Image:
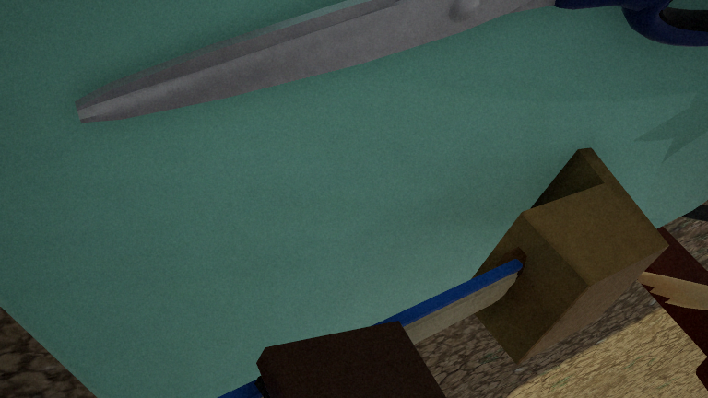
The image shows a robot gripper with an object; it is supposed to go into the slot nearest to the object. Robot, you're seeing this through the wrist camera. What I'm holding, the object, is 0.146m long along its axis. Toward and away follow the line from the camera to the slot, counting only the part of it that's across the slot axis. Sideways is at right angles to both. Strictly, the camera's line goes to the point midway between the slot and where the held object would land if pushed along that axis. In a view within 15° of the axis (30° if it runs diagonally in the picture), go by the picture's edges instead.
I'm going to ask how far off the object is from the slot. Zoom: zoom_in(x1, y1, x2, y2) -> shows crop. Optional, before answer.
zoom_in(370, 170, 550, 350)
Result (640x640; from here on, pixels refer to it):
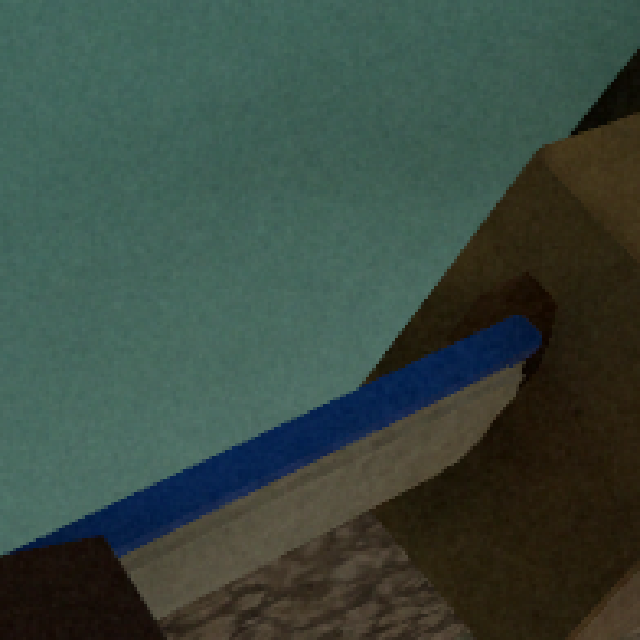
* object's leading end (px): (493, 383)
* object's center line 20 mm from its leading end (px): (302, 477)
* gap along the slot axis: 1 mm
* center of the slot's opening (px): (488, 357)
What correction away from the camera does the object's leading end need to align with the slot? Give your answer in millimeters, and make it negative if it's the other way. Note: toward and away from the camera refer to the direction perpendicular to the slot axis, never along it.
0
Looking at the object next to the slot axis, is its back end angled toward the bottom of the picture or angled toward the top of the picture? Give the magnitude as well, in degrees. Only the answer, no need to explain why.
1° down
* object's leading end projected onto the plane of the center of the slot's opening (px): (501, 380)
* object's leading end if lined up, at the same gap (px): (480, 360)
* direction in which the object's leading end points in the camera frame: [0.72, -0.21, 0.66]
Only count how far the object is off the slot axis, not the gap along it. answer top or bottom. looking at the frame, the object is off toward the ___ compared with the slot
bottom
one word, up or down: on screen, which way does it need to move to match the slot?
up
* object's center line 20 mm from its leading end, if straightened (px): (297, 470)
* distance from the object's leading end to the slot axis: 2 mm
